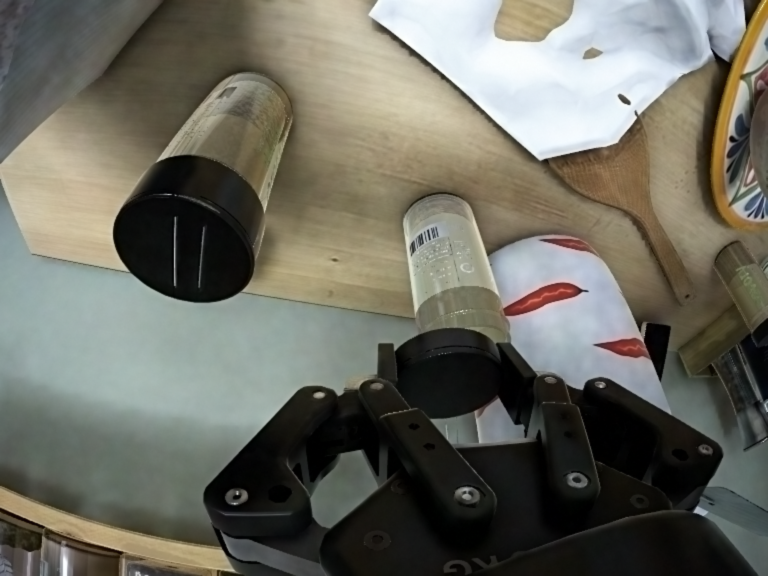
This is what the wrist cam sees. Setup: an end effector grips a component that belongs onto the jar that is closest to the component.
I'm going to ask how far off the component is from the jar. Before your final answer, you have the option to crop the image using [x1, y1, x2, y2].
[290, 210, 540, 460]
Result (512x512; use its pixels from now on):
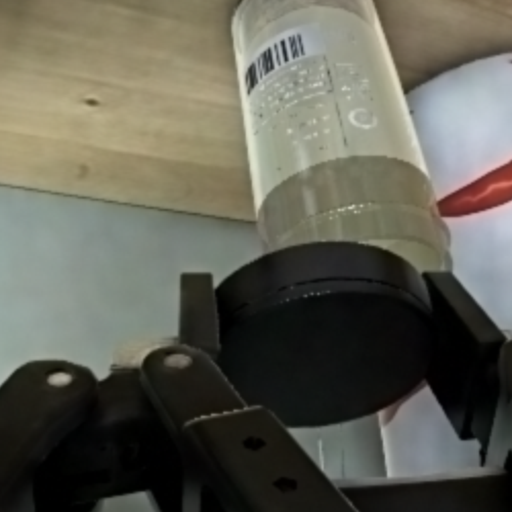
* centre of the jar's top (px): (361, 286)
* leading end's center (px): (315, 320)
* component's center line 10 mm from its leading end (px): (321, 357)
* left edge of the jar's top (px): (267, 304)
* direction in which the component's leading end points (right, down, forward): [-0.02, -0.63, 0.77]
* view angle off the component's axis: 53°
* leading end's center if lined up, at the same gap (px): (369, 331)
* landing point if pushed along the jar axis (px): (308, 273)

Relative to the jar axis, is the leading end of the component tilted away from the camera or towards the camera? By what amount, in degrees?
12° away

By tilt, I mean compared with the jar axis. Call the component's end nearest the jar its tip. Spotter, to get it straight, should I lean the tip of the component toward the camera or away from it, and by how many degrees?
Toward the camera, 12°

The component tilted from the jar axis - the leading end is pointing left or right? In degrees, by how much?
1° left

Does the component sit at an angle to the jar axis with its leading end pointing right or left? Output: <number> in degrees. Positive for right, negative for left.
-1

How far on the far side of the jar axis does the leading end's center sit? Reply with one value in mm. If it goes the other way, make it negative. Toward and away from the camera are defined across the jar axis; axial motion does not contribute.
-11.2

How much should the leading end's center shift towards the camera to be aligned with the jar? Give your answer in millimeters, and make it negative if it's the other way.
-11.2

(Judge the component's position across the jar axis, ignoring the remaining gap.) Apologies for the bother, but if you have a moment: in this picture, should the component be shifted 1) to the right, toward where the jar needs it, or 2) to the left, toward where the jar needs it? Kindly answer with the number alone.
1

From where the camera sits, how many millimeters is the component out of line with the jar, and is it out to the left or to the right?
11.6 mm, to the left
